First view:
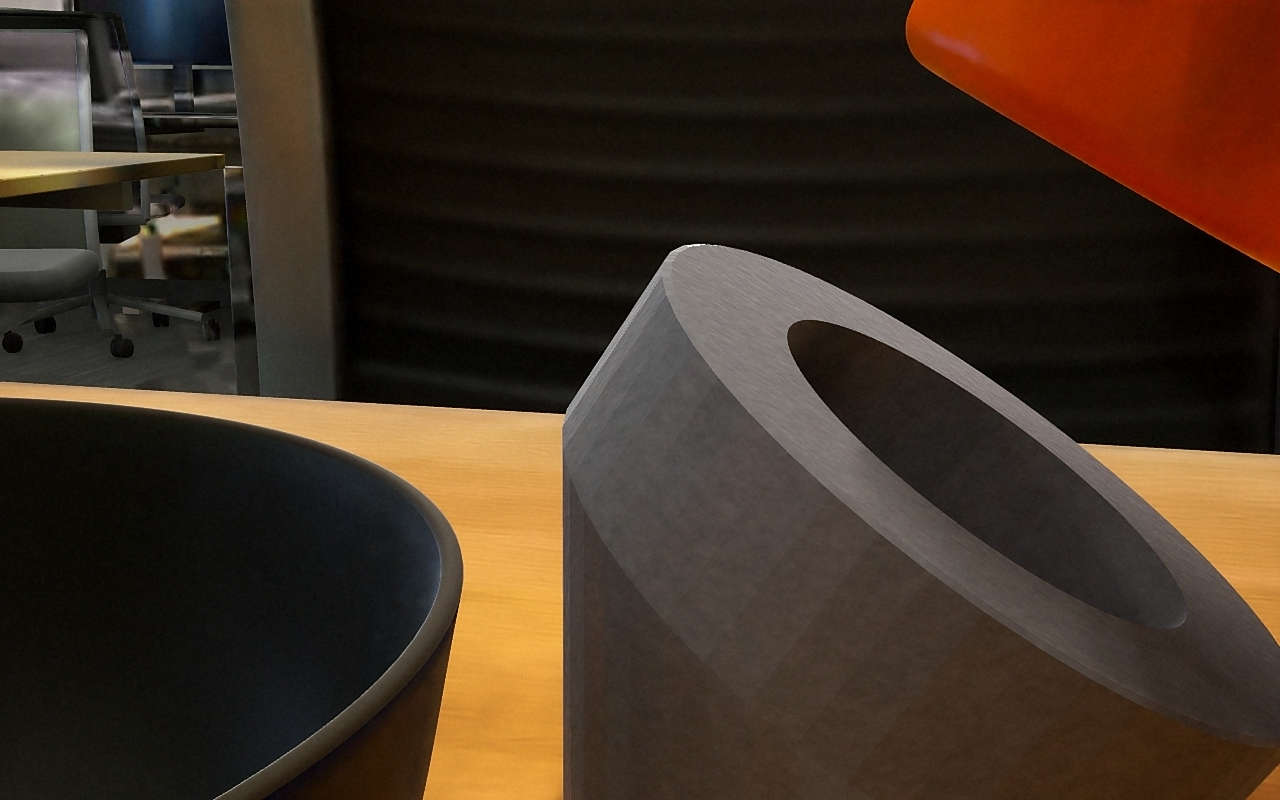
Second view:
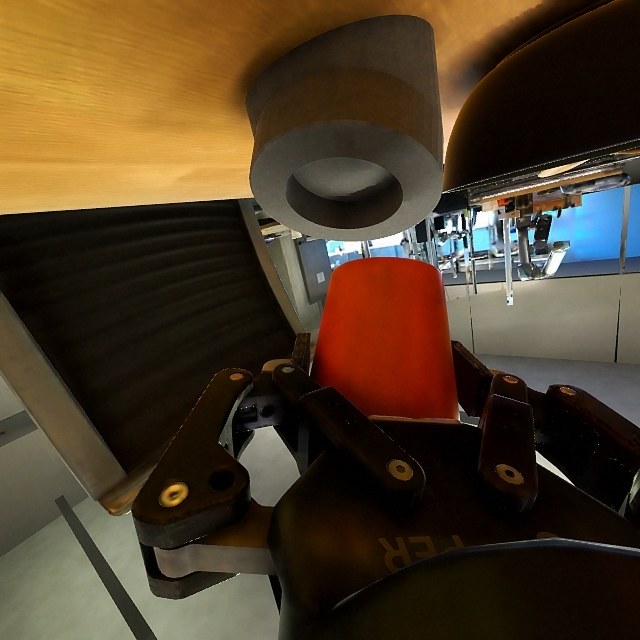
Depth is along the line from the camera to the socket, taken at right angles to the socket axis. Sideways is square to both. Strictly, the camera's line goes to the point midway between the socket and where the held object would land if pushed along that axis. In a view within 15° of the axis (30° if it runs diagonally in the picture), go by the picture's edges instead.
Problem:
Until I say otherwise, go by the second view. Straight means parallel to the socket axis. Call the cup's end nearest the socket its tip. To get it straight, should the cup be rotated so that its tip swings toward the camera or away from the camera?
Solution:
Away from the camera
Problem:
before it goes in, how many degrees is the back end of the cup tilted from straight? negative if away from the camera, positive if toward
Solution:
-5°
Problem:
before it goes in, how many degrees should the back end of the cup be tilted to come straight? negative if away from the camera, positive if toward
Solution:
+5°
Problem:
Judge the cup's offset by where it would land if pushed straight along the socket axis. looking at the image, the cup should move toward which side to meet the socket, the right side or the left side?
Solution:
the left side
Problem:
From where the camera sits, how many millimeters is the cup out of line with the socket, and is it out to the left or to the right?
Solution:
25.6 mm, to the right
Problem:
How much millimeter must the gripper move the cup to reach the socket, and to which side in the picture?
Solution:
25.6 mm to the left
